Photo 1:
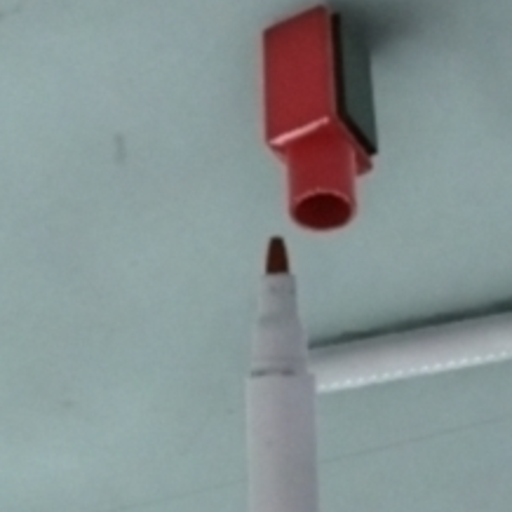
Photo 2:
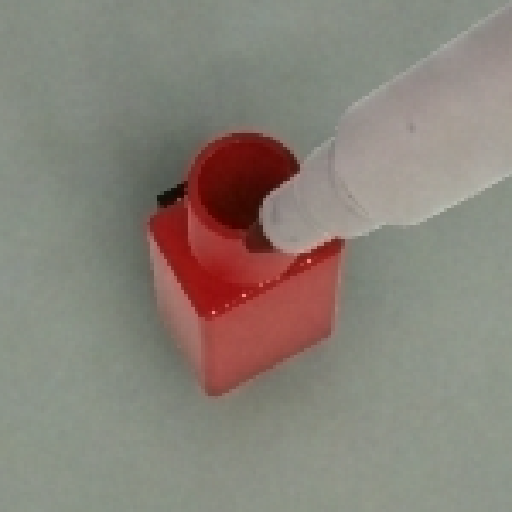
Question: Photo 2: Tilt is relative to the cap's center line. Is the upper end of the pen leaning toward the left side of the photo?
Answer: No
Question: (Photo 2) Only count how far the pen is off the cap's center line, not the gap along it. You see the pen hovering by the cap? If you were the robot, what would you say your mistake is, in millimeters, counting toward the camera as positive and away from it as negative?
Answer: +6.2 mm
